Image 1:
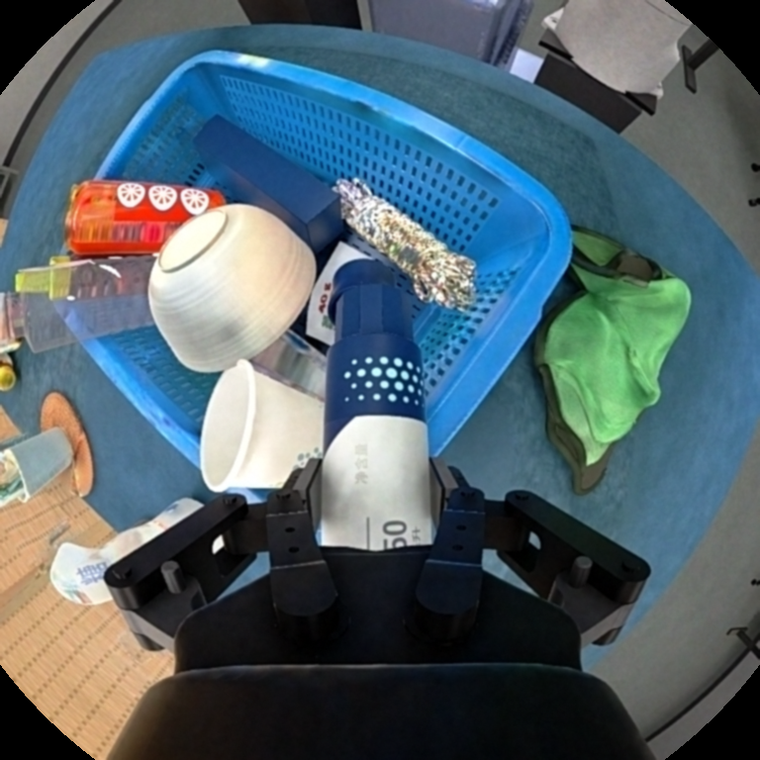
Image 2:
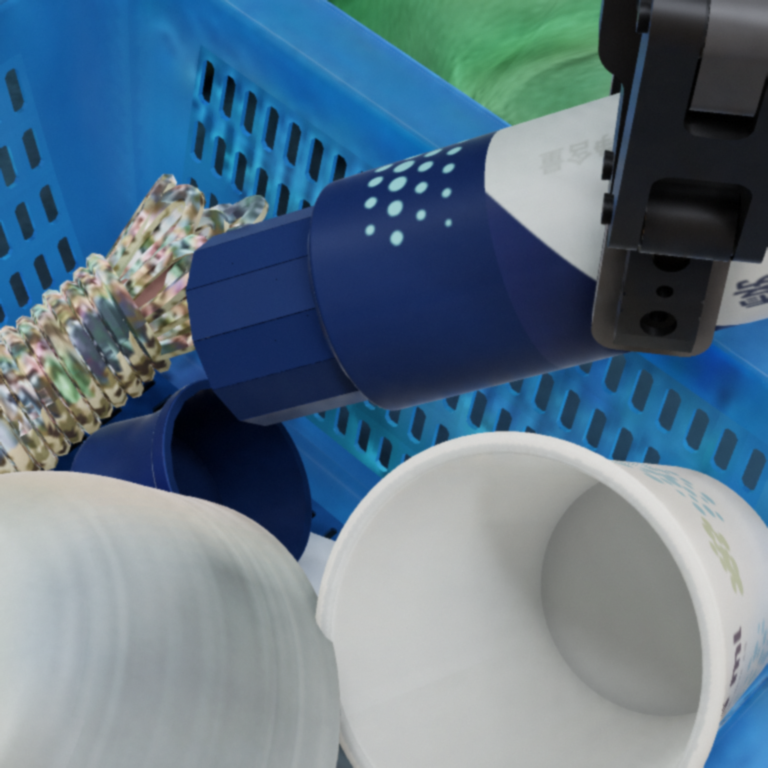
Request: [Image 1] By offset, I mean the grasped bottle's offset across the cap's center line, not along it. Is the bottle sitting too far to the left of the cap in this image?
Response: No
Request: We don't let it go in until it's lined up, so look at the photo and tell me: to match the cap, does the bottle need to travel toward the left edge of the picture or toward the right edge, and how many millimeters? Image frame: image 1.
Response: Toward the left edge, 7 mm
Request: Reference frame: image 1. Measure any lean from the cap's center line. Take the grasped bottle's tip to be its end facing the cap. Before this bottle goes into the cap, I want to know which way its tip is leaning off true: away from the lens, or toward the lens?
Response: Toward the lens
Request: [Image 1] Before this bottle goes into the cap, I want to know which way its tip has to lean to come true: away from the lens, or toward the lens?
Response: Away from the lens
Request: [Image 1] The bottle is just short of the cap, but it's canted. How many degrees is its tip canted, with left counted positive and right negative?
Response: +2°
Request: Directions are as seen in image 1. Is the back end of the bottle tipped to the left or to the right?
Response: right
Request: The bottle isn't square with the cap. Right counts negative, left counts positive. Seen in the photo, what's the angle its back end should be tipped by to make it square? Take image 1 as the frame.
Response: 2°
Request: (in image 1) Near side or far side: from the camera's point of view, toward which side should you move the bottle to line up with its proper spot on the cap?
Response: Far side
